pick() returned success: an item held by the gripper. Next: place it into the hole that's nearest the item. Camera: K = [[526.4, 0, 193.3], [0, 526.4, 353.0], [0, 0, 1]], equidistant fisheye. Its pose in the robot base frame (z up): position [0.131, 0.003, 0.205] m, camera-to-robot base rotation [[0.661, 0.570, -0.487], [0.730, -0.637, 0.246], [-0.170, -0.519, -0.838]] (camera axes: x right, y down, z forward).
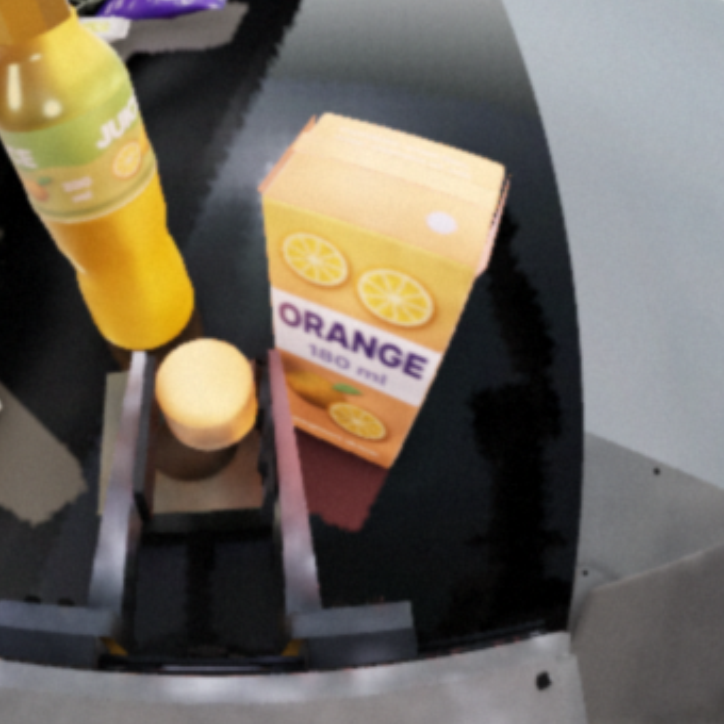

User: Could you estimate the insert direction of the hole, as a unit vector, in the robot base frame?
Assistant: [0.00, 0.00, -1.00]

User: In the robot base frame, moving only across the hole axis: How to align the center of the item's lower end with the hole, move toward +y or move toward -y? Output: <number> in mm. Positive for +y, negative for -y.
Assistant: -10

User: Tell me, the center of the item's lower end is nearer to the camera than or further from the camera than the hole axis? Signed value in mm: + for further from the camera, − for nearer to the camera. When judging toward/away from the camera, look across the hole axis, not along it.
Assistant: +2

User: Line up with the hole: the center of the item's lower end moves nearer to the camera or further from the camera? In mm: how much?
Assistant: 2 mm nearer

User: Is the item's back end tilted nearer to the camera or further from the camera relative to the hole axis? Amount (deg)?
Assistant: 3 degrees nearer

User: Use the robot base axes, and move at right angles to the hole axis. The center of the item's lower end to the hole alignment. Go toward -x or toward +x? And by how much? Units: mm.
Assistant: 2 mm -x

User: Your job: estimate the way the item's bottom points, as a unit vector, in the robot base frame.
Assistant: [-0.05, 0.03, -1.00]

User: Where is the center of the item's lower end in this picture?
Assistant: (210, 405)

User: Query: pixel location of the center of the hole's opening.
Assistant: (191, 435)

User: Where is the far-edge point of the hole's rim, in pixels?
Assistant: (176, 395)

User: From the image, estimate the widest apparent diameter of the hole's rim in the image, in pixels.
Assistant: 97

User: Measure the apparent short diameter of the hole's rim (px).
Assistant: 87

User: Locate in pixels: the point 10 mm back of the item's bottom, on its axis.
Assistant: (206, 393)

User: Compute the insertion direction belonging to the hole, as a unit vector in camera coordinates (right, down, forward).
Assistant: [0.17, 0.52, 0.84]

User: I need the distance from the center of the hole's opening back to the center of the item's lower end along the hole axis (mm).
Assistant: 12

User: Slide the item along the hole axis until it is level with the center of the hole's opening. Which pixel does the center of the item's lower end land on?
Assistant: (215, 420)

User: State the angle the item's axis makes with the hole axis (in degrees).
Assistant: 3
